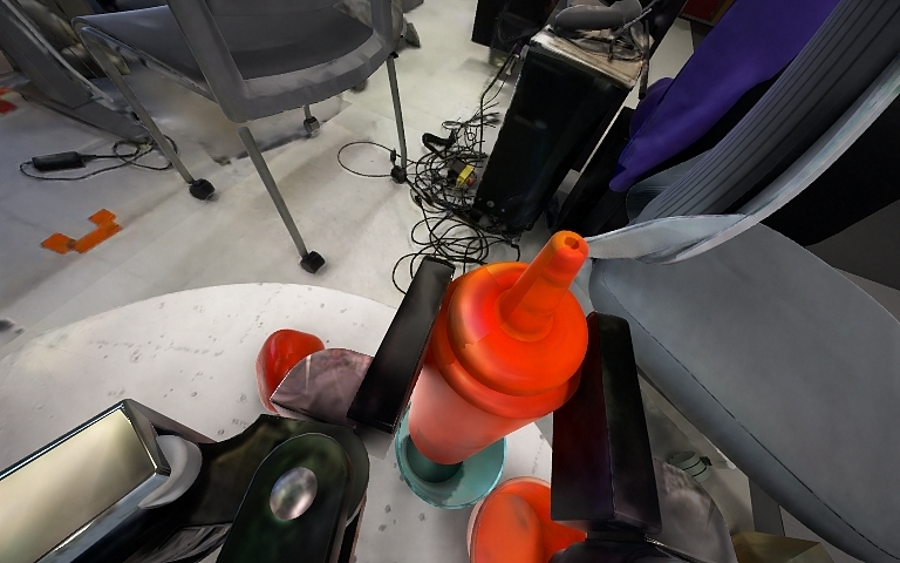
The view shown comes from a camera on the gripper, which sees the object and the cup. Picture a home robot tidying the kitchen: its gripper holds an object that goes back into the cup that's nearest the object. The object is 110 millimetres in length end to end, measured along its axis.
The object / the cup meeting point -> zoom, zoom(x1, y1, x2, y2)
zoom(310, 263, 610, 563)
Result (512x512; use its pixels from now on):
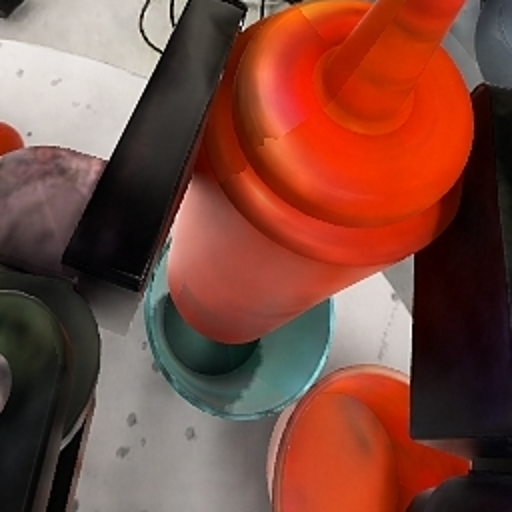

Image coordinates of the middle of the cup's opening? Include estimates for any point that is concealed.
(242, 303)

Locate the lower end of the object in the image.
(233, 266)

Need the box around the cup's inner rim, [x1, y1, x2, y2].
[149, 211, 329, 413]

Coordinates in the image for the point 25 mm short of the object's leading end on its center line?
(251, 250)

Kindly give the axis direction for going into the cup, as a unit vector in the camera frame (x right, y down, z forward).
[-0.15, 0.53, 0.83]

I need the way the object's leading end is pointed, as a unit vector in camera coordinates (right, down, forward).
[-0.17, 0.53, 0.83]

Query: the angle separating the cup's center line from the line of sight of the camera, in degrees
10 degrees

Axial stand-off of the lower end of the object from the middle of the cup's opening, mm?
Unclear from nearly end-on: about 0 to 11 mm. A look from the side would settle it.

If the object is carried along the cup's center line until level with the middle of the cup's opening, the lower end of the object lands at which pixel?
(232, 267)

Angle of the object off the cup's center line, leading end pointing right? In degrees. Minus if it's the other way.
-1

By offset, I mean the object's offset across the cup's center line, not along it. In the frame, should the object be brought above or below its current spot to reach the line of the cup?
Below

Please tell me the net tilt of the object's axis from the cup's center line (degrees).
1 degree
